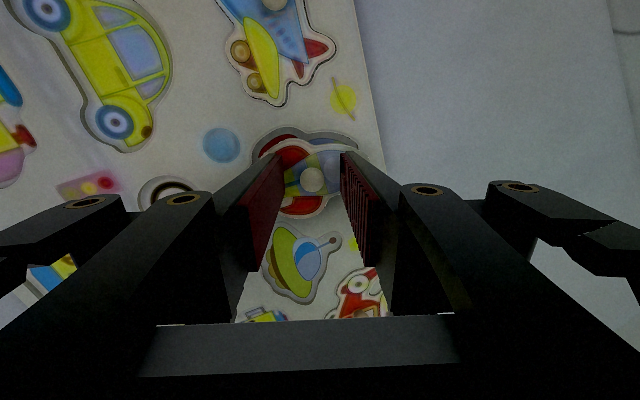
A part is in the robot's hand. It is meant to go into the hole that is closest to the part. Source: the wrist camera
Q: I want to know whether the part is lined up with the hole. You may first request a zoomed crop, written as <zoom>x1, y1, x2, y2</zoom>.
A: <zoom>190, 90, 440, 340</zoom>
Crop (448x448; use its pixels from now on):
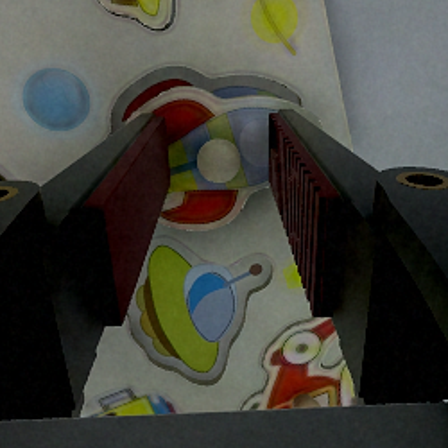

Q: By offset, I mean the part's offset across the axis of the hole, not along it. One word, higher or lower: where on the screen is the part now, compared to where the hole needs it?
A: lower

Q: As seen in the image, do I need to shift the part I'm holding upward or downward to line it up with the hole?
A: upward

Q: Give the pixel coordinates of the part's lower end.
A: (209, 156)

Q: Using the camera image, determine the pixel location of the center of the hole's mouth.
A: (198, 136)

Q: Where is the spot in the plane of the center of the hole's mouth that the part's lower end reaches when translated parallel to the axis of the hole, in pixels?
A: (207, 151)

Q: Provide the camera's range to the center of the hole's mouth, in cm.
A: 13.9 cm

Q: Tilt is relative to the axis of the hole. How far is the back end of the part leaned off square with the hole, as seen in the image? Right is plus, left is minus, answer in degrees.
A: -9°

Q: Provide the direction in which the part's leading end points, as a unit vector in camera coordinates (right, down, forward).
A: [-0.03, -0.34, 0.94]

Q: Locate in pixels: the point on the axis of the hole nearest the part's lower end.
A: (200, 140)
